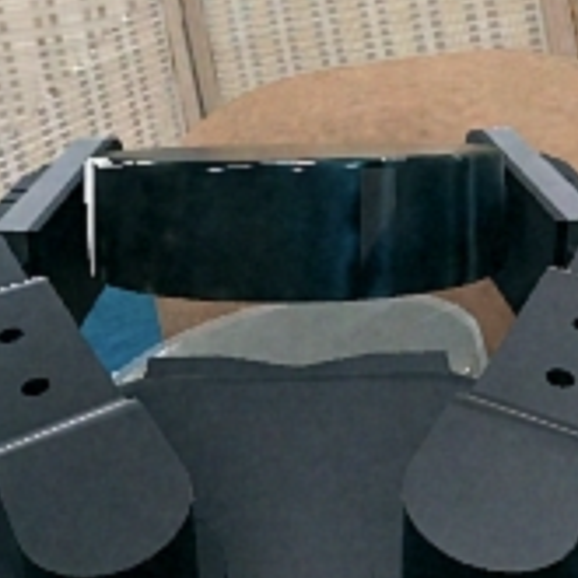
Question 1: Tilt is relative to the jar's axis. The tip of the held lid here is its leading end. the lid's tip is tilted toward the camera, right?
yes
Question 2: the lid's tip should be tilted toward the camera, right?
no
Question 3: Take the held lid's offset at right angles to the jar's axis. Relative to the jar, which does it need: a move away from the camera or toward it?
toward
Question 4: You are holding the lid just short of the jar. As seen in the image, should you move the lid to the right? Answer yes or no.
No
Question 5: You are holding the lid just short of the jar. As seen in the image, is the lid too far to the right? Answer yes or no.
Yes
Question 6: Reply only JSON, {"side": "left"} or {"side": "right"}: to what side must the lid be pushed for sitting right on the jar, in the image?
{"side": "left"}
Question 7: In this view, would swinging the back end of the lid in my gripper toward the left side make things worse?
No
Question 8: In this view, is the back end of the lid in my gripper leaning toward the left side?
No
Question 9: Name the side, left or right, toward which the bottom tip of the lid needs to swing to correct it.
right
